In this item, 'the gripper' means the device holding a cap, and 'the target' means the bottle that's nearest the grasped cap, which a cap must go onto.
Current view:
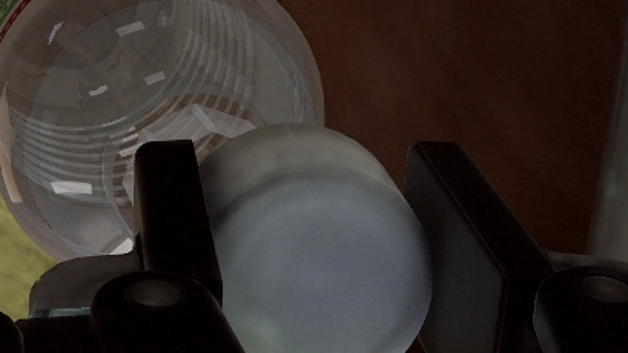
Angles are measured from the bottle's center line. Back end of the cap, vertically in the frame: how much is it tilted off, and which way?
2°, down
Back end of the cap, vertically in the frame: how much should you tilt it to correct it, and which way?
2°, up
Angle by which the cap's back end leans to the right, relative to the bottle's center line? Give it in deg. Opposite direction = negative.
-6
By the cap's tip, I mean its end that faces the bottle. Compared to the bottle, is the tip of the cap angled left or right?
Right.
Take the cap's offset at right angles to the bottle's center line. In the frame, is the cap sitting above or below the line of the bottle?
Above
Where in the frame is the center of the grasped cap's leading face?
[286, 234]
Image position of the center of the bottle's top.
[215, 200]
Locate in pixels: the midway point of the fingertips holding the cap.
[287, 209]
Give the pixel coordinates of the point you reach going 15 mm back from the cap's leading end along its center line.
[309, 281]
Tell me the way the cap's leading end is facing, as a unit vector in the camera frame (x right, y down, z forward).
[-0.05, -0.22, 0.97]
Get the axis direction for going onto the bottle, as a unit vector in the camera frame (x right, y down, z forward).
[-0.16, -0.18, 0.97]
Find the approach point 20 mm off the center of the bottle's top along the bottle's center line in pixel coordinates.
[247, 243]
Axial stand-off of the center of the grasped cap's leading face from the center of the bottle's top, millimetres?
36.7 mm
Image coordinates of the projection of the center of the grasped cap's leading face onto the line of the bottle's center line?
[279, 286]
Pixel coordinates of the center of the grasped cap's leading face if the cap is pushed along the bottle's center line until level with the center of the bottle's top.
[220, 156]
